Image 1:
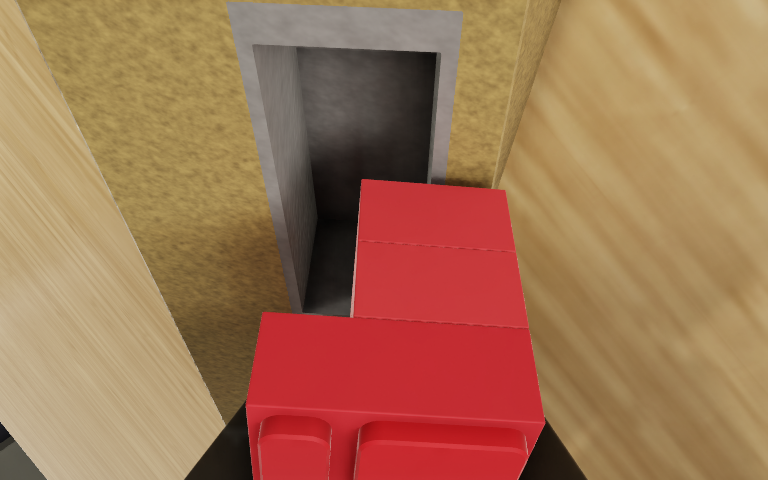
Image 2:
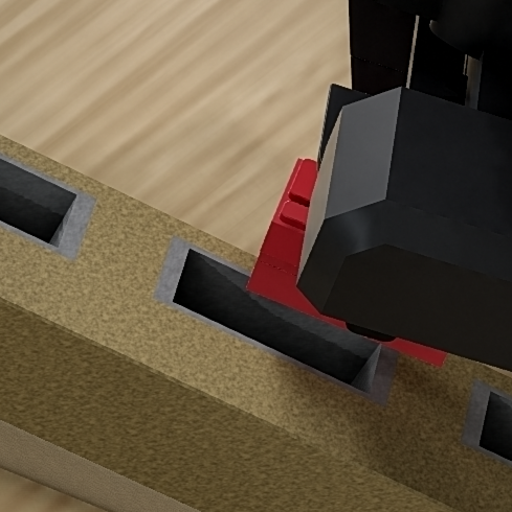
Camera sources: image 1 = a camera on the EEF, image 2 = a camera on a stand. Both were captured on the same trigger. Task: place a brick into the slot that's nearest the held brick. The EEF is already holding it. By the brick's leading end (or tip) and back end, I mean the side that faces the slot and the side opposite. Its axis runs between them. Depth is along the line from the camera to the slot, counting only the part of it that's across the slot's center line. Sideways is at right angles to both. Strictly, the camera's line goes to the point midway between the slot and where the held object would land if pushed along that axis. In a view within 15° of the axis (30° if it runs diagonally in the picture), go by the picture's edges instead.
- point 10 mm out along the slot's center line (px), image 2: (297, 294)
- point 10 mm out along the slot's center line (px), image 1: (346, 282)
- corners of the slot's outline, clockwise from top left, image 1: (251, 44), (441, 52), (419, 319), (302, 312)
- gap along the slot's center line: 6.7 mm
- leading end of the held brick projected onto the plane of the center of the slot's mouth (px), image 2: (339, 324)
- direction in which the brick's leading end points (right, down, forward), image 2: [-0.29, 0.67, 0.69]
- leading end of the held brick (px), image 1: (409, 321)
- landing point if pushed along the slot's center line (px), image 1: (411, 279)
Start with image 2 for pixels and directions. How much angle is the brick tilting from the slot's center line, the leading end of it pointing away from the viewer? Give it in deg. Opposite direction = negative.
-1
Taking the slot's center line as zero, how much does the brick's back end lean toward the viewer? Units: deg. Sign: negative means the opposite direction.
-1
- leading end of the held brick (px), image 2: (351, 307)
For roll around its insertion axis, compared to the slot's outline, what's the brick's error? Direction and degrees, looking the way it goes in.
Clockwise 5°
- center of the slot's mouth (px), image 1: (355, 214)
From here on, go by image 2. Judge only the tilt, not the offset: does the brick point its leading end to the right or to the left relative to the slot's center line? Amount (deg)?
right, 9°
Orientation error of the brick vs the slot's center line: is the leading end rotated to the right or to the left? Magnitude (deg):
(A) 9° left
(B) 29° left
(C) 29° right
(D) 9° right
D
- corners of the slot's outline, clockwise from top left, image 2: (189, 248), (382, 339), (369, 394), (172, 301)
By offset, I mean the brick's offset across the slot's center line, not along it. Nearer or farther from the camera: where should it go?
nearer
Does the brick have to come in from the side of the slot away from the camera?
Yes
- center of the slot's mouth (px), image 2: (279, 321)
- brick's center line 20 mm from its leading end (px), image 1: (411, 460)
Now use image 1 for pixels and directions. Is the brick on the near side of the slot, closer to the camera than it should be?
No
